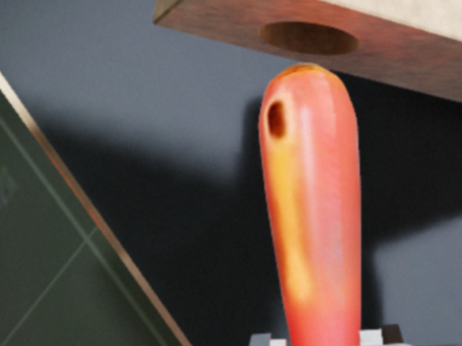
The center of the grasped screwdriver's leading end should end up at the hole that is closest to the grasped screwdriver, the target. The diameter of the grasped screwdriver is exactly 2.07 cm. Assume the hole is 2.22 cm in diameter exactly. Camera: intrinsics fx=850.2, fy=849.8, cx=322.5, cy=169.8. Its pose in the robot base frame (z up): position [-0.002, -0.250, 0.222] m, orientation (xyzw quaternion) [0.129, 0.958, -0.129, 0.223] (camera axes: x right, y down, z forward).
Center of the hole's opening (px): (308,39)
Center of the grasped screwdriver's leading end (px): (303,69)
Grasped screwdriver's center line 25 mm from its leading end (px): (312,181)
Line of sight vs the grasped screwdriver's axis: 67°
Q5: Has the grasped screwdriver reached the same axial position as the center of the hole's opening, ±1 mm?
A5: No
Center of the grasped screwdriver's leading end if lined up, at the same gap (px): (305,69)
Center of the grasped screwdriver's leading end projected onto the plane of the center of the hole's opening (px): (306,40)
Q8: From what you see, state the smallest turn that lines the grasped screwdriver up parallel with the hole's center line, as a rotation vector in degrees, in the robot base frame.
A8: [-1, 0, -14]
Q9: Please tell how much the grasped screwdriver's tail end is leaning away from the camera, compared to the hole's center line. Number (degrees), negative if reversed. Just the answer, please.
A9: -8
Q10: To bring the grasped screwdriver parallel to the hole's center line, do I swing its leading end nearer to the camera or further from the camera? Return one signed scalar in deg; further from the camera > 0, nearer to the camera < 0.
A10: -8
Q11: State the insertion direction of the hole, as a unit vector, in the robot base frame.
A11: [-0.34, -0.94, 0.00]
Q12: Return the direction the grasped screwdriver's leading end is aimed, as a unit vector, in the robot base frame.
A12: [-0.11, -0.99, -0.02]
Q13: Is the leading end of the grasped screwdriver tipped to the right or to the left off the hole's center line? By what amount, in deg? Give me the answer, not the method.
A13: 11° left
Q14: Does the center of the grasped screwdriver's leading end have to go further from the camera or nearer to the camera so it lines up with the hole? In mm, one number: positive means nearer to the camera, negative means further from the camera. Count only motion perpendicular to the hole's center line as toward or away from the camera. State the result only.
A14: 0.7
